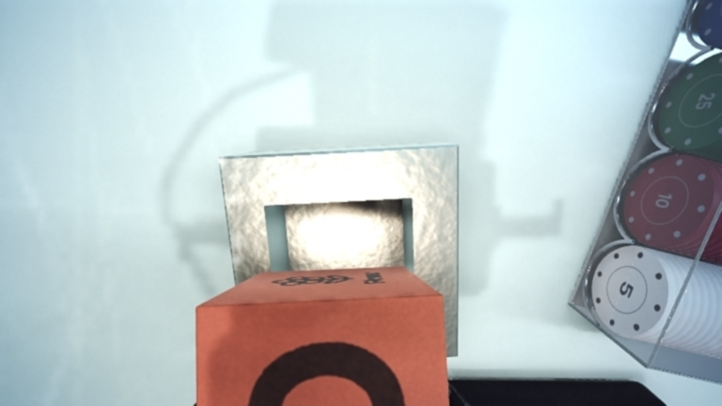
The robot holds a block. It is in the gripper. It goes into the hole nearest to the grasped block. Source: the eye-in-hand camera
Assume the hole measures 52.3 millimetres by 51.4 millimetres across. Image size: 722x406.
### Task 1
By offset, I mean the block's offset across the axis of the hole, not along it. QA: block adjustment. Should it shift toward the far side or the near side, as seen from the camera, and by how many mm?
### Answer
Near side, 21.1 mm
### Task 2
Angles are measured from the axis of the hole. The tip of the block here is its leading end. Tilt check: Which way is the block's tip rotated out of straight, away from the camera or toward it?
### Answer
The tip is rotated 15° away from the camera.
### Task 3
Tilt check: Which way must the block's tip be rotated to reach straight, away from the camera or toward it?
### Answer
The tip must be rotated 15° toward the camera.
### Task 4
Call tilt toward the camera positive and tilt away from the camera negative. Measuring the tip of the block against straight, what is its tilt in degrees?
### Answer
-15°
